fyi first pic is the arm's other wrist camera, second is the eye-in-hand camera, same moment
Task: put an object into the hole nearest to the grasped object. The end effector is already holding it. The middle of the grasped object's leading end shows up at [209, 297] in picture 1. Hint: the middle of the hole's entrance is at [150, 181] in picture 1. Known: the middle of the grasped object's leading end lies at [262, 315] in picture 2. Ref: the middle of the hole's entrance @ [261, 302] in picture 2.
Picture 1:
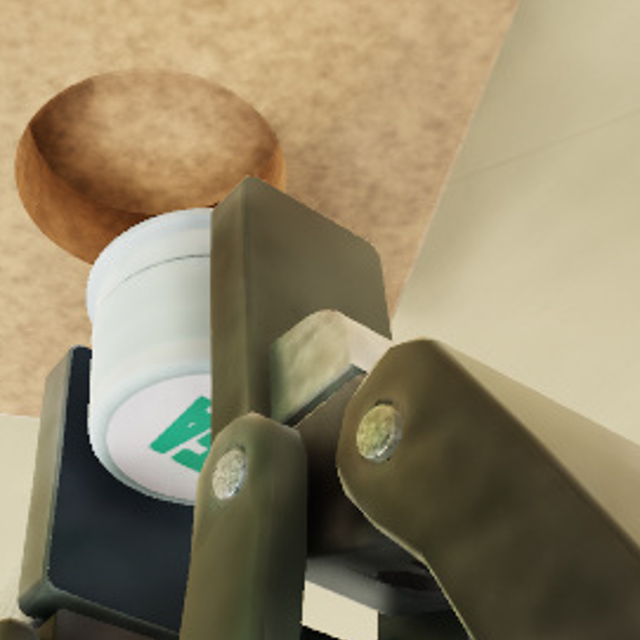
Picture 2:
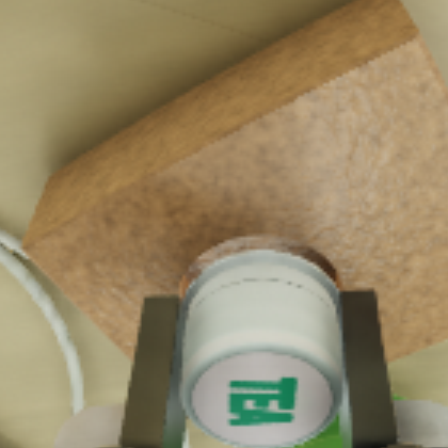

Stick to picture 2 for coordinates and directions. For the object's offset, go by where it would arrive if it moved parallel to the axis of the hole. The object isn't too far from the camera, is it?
No, it isn't.
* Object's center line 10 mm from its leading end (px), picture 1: [210, 354]
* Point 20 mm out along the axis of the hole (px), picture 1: [143, 282]
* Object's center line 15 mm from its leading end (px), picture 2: [262, 368]
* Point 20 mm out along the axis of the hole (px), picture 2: [262, 366]
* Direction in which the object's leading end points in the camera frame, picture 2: [0.08, -0.67, 0.73]
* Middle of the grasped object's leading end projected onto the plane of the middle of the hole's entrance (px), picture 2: [261, 265]
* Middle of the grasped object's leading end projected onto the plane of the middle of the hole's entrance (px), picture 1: [209, 217]
